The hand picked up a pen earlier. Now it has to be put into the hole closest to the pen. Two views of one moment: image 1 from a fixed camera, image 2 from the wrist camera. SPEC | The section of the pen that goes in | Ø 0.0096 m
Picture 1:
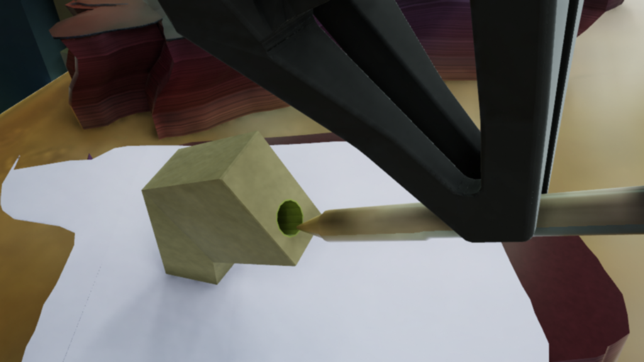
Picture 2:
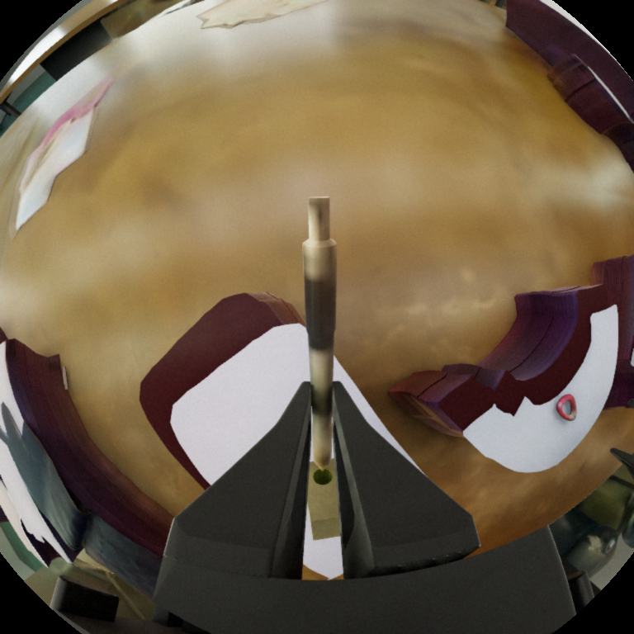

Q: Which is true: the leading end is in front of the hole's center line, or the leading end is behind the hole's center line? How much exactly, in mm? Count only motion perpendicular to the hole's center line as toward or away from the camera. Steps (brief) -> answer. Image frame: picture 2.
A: Picture 2: leading end at [322, 470], hole at [322, 476]
Picture 1: leading end at [297, 227], hole at [290, 218]
Let g be the gap along the axis, d the offset away from picture 2's camera, and s the offset to the right in picture 2
s ≈ -0.1 mm
In picture 2 it looks 3.8 mm out along the axis: 0.47 g + 0.88 d = 3.8
In picture 1 it looks 2.2 mm out along the axis: 0.7 g + 0.42 d - 0.57 s = 2.2
Solving: g = 0.7 mm, d = 3.9 mm
So: 3.9 mm behind
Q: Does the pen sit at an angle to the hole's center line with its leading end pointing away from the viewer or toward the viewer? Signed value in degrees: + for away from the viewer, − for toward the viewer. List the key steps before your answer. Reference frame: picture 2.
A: If it were straight, the pen would be seen about 29° from end-on
It's seen about 28° from end-on
Its back end leans 29 - 28 = 1° toward the viewer, so its leading end points away from the viewer
So: 1
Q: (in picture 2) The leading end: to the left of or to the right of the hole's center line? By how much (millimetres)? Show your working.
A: Leading end at [322, 470], hole at [322, 476]
Gap along the axis ≈ 0.7 mm
Pushed straight in, it lands at [322, 470]
Its miss has a component of 0.2 px to the left
Scale that way ≈ 1.76 px/mm
Offset = 0.2 / 1.76 = 0.1 mm
So: 0.1 mm left
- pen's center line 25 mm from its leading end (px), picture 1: [361, 224]
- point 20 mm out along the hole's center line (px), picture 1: [340, 215]
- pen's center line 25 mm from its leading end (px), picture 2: [322, 447]
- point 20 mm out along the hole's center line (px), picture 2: [322, 459]
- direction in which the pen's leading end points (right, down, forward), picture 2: [0.02, 0.87, 0.49]
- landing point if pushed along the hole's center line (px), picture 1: [296, 227]
